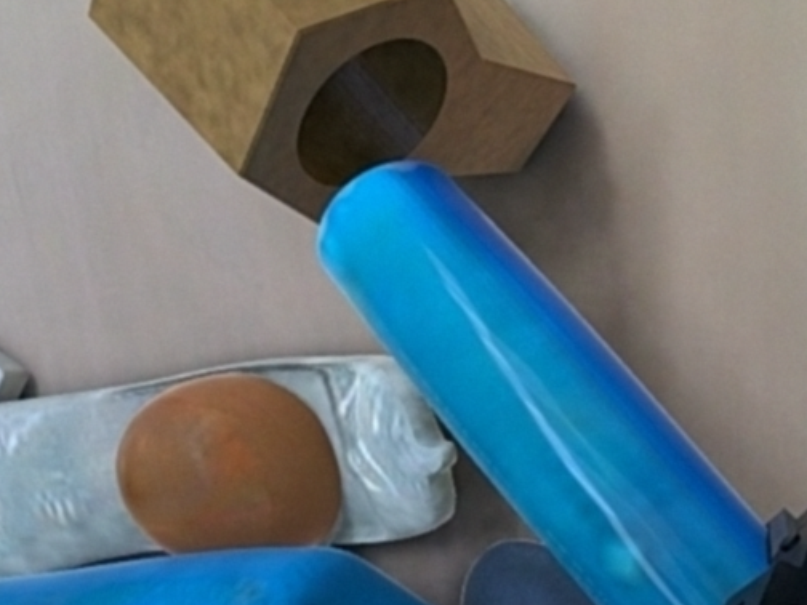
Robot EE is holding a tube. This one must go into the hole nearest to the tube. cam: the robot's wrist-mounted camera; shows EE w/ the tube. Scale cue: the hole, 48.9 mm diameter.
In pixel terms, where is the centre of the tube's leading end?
x=390, y=226
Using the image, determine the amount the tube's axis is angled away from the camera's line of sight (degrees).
51.7
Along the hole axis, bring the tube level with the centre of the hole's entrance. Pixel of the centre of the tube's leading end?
x=332, y=162
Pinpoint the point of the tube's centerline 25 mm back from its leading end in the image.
x=444, y=289
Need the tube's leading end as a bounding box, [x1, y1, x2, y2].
[315, 157, 457, 286]
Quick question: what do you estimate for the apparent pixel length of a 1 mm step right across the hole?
3.6
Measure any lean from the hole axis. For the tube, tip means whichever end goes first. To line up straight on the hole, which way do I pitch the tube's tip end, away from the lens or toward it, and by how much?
Toward the lens, 13.9°
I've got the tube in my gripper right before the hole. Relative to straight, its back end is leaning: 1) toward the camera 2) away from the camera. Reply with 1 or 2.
1
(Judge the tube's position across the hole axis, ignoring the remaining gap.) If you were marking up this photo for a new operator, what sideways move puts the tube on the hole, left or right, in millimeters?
Right, 17.3 mm
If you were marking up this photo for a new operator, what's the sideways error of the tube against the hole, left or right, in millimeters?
Left, 17.3 mm
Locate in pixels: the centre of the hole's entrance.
x=376, y=118
